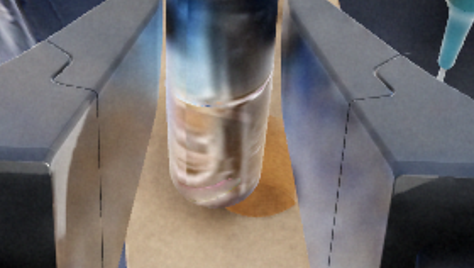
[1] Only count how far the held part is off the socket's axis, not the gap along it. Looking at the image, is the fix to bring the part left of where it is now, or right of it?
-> The fix is to bring it right.
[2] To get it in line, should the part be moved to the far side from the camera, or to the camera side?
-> To the far side from the camera, 1.9 mm.
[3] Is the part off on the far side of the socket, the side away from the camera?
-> No
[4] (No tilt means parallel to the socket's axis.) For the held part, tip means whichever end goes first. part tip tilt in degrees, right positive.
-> -1.8
